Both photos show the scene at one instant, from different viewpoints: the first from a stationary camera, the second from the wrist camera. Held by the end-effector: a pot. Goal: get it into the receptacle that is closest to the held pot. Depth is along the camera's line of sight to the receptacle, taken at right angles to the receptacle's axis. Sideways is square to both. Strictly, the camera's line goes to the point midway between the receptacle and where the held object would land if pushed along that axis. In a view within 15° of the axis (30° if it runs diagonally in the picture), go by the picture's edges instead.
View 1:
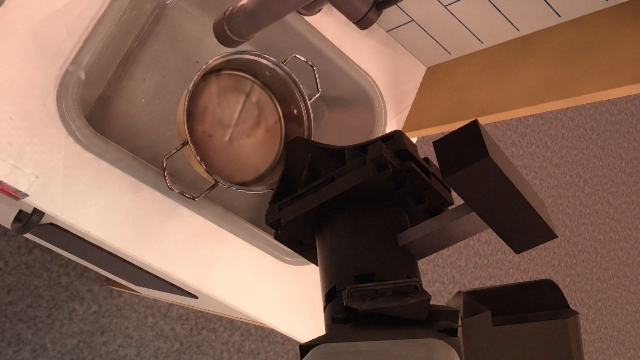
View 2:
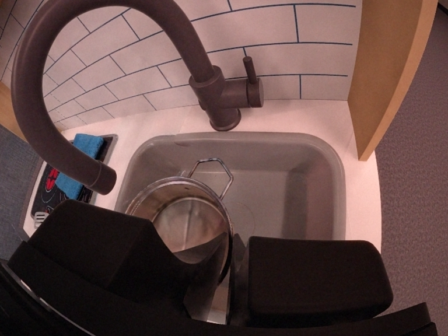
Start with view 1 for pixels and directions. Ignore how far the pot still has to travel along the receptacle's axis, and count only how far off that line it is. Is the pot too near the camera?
Yes

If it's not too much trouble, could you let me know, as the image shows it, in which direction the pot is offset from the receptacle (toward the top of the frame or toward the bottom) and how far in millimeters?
Toward the bottom of the frame, 11.7 mm

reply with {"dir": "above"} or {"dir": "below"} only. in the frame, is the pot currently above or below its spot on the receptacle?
{"dir": "below"}

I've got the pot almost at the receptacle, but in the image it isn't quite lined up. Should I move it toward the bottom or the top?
top
